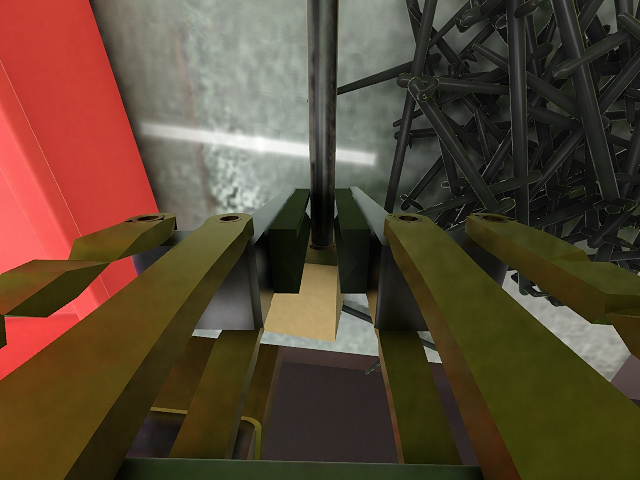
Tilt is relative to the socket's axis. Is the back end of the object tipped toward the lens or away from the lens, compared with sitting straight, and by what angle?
Toward the lens, 3.4°
